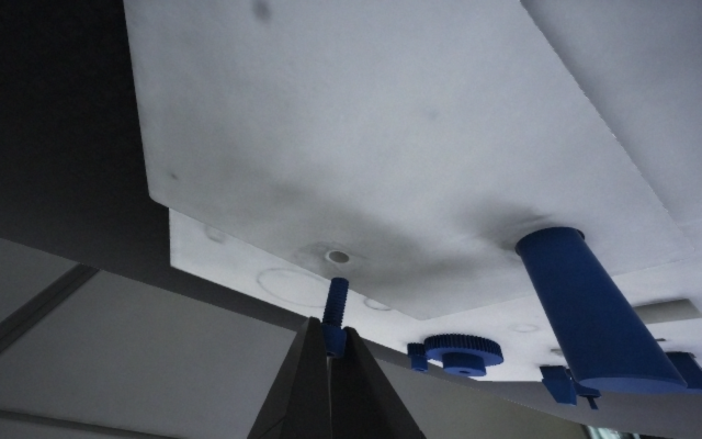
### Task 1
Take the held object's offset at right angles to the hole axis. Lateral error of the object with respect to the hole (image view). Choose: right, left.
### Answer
Right
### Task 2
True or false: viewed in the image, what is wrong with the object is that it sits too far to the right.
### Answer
True
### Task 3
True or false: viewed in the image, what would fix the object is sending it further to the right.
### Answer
False
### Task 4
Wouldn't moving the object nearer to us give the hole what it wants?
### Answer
Yes
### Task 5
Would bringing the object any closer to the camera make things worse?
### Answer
No
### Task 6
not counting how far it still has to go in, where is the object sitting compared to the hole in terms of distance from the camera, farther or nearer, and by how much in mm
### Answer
farther, 8 mm
